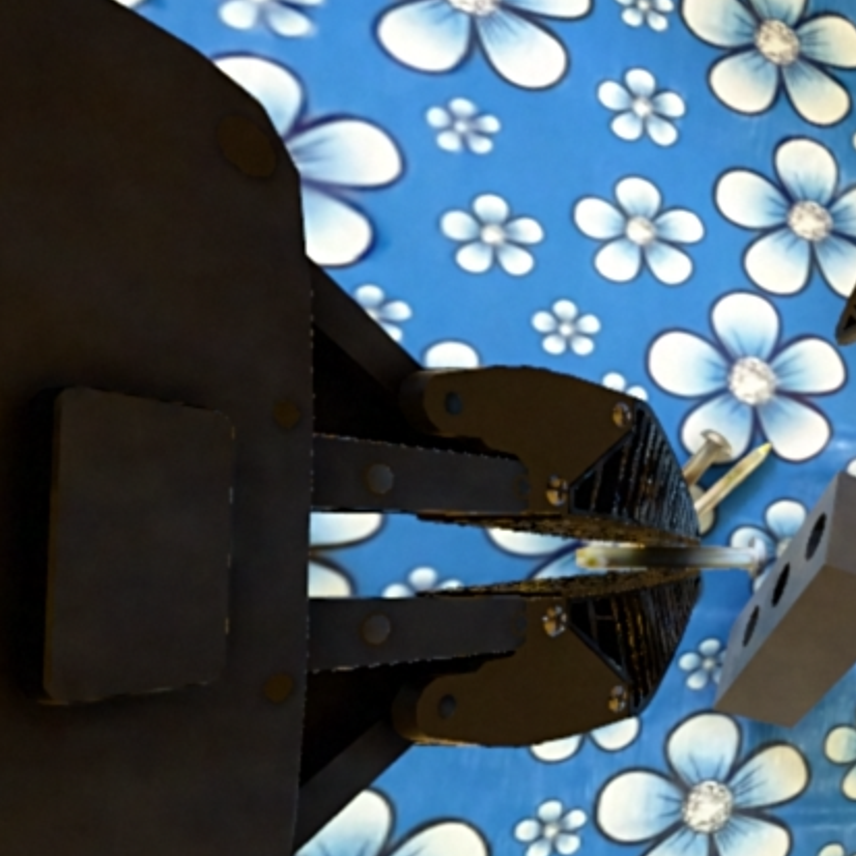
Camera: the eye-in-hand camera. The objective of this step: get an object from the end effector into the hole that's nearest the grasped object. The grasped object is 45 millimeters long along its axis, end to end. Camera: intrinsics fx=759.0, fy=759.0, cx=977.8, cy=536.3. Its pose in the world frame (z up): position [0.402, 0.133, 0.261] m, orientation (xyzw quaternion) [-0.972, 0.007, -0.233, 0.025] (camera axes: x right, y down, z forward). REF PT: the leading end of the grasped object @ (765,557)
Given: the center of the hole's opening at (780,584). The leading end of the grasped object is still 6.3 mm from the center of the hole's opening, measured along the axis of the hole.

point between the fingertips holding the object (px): (683,557)
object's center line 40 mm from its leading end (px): (600,558)
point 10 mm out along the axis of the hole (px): (744,573)
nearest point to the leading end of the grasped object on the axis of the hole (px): (758,577)
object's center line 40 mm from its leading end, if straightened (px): (609,506)
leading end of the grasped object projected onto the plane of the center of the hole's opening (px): (787,564)
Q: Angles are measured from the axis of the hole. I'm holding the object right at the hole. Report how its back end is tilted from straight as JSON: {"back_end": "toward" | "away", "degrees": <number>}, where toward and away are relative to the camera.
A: {"back_end": "toward", "degrees": 6}
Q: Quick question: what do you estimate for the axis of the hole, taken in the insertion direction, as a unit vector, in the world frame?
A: [0.94, -0.33, 0.00]
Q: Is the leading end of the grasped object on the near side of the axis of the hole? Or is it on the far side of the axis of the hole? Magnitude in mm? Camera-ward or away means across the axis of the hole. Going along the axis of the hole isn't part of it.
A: Can't tell exactly from this view: somewhere between 8.0 mm to the near side and 4.0 mm to the far side. I'd look again from closer, or from another side.
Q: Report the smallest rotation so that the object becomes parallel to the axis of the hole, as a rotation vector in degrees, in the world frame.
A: [-2, -4, -19]
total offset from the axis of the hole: 5.7 mm
